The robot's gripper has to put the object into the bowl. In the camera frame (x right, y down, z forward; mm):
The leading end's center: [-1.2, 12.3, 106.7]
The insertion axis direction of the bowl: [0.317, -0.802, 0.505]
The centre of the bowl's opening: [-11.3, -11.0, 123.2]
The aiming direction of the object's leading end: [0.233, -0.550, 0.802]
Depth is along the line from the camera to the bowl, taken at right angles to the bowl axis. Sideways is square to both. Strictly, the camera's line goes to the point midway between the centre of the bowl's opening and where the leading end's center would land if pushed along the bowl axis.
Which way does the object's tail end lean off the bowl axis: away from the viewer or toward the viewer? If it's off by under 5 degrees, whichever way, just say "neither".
Toward
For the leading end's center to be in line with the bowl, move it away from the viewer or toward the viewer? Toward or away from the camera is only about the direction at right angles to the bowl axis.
Away
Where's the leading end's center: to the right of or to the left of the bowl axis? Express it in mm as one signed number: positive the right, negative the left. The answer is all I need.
17.6
